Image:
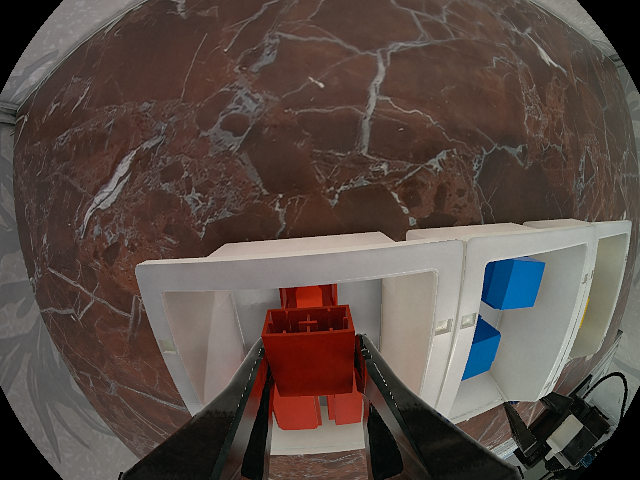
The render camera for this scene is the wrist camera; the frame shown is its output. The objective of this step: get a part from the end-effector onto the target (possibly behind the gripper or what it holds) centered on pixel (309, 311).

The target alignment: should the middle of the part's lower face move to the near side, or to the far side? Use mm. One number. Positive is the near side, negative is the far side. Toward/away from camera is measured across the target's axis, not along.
-2.7
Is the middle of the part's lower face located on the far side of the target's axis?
no
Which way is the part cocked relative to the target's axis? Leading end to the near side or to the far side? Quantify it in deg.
near side, 10.0°
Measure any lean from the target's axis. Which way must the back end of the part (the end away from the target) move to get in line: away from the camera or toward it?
Toward it
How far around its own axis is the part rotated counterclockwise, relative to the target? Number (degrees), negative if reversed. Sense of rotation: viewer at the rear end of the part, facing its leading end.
0.8
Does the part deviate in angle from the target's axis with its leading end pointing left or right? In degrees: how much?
right, 1.2°
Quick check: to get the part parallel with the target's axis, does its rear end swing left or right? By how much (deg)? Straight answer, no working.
right, 1.2°
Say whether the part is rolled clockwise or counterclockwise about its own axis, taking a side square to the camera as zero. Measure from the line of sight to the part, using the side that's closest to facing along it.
counterclockwise
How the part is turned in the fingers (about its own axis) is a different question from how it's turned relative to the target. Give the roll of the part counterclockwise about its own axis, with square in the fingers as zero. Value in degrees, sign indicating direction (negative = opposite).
1.7
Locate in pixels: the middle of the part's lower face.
(311, 342)
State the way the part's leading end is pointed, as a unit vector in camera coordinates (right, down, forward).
[-0.04, -0.35, 0.94]
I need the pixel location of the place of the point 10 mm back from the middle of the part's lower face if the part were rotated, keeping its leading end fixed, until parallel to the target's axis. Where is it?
(312, 356)
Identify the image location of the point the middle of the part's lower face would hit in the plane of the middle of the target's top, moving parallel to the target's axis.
(310, 307)
